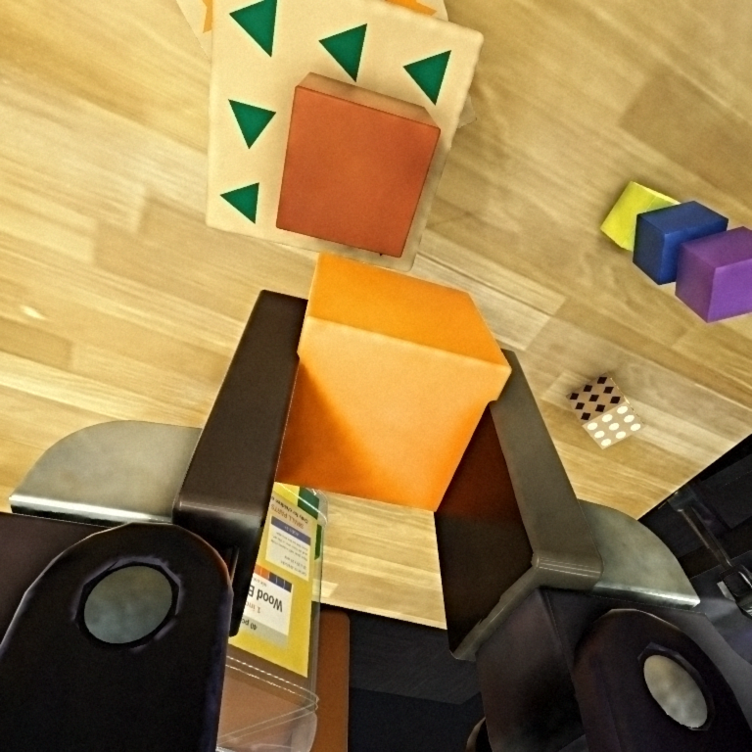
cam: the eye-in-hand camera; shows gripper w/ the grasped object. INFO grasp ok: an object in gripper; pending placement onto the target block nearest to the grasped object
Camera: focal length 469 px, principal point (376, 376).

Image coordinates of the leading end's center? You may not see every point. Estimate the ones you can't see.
(374, 339)
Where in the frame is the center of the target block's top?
(353, 181)
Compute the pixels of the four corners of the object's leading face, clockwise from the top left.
(319, 249), (469, 292), (418, 412), (287, 382)
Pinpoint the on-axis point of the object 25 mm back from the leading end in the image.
(381, 427)
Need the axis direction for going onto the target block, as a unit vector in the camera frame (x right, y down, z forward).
[-0.03, -0.60, 0.80]
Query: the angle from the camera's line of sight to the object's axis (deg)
27°
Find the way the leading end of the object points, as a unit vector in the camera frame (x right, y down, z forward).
[-0.04, -0.52, 0.85]
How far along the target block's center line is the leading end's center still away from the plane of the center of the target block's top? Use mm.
Unclear when looking along the axis: roughly 19 to 30 mm. A side view would settle it.
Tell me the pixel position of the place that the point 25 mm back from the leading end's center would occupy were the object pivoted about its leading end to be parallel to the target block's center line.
(379, 442)
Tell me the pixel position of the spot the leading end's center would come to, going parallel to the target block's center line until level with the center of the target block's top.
(371, 284)
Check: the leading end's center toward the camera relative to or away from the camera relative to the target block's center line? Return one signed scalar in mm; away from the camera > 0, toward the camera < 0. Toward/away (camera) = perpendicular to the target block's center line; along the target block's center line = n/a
+20.6
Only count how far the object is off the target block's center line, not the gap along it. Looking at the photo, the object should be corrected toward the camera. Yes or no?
Yes
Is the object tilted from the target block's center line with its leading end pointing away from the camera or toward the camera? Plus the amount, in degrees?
away, 6°
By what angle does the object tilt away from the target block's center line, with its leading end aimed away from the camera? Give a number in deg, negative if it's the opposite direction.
+6
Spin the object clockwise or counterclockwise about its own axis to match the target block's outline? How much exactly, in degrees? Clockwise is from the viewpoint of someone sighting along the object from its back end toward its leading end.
counterclockwise, 2°
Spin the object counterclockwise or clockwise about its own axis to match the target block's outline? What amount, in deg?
counterclockwise, 2°
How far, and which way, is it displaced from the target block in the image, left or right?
3.2 mm right
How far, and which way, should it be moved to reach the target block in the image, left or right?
3.2 mm left
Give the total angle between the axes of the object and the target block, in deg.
6°
